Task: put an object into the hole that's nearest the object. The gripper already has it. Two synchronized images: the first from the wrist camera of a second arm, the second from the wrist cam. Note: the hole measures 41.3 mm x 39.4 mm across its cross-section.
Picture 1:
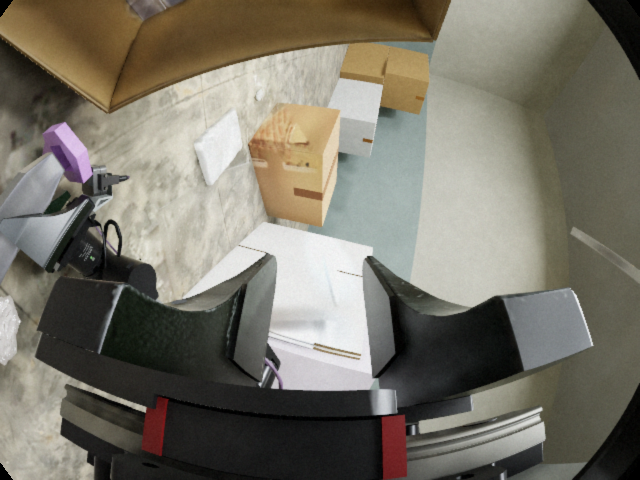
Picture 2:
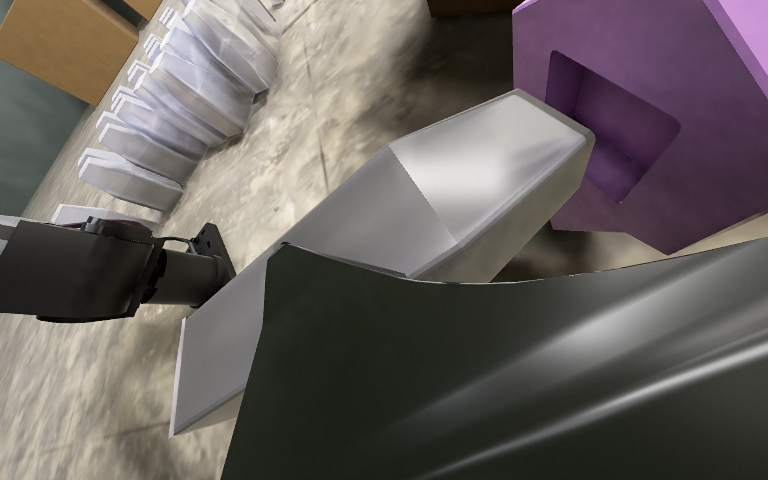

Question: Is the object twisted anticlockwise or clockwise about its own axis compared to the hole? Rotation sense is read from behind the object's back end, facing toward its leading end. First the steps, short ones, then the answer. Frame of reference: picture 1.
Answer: Across its leading end, its midline runs from (49, 152) to (62, 170)
Matched to the hole, that would run from (49, 152) to (61, 170)
So it's rolled about 2° anticlockwise
So: Anticlockwise
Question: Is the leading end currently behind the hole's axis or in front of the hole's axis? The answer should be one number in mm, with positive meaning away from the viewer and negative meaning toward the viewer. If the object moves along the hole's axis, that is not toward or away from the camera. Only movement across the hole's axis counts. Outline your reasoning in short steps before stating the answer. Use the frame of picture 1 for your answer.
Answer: Picture 1: leading end at (55, 161), hole at (61, 158)
Picture 2: leading end at (548, 140), hole at (587, 132)
Let g be the gap along the axis, d the offset away from picture 1's camera, and s the offset downward in picture 1
s ≈ -3.3 mm
In picture 1 it looks 8.4 mm out along the axis: 0.95 g + 0.31 d = 8.4
In picture 2 it looks -4.5 mm across the axis (down is positive): 0.68 d + 0.73 s = -4.5
Solving: g = 9.8 mm, d = -3.1 mm
So: -3.1
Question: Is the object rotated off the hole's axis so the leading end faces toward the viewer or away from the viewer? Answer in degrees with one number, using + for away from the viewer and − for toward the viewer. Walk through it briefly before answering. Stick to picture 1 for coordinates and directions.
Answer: If it were straight, the object would be seen about 73° from end-on
It's seen about 76° from end-on
Its back end leans 76 - 73 = 3° away from the viewer, so its leading end points toward the viewer
So: -3
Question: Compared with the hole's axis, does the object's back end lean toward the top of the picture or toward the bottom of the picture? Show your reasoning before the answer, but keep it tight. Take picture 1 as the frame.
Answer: Leading end at (55, 161)
50 mm back along its center line: (30, 192)
If it were straight, that would be at (28, 190)
The difference has a component of 2.4 px toward the bottom of the picture
At about 0.78 px/mm, that's 2.4 / 0.78 = 3.1 mm
Its back end leans asin(3.1 / 50) = 4° that way, so its leading end points toward the top of the picture
So: Down
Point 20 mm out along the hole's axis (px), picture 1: (51, 169)
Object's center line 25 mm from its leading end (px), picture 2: (482, 187)
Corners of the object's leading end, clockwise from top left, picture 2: (515, 84), (599, 133), (579, 191), (519, 144)
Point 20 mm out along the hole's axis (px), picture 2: (526, 169)
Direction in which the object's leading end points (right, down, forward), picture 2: [0.78, -0.57, -0.27]
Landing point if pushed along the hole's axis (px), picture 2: (579, 121)
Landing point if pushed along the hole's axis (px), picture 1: (60, 156)
